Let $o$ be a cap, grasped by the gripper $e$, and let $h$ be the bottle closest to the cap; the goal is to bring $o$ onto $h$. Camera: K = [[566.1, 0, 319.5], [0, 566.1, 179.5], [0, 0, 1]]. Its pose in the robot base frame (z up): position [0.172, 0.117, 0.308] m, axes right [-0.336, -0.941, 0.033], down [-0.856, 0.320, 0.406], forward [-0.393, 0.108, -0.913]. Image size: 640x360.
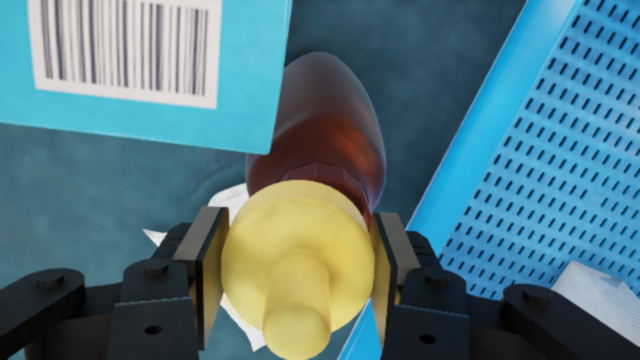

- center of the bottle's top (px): [319, 224]
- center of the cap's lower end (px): [298, 247]
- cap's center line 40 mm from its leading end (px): [297, 322]
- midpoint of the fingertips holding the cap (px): [299, 250]
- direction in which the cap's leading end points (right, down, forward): [-0.03, -0.29, 0.96]
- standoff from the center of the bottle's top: 22 mm
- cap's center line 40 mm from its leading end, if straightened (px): [298, 340]
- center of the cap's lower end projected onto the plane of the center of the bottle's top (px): [298, 212]

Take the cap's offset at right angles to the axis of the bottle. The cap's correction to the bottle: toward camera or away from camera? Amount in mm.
Away from camera, 5 mm.

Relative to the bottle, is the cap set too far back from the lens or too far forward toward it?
Too far forward toward the lens, 5 mm.

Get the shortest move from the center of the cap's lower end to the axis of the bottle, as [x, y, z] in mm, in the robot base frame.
[-6.5, -4.6, 0.0]

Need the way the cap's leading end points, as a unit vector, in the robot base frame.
[-0.12, 0.03, -0.99]

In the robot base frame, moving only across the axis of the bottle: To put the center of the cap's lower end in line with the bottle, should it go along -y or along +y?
-y

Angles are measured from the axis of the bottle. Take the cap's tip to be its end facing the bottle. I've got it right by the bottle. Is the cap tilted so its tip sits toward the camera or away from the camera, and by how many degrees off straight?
Tip away from the camera, 7°

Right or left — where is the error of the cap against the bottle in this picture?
Left
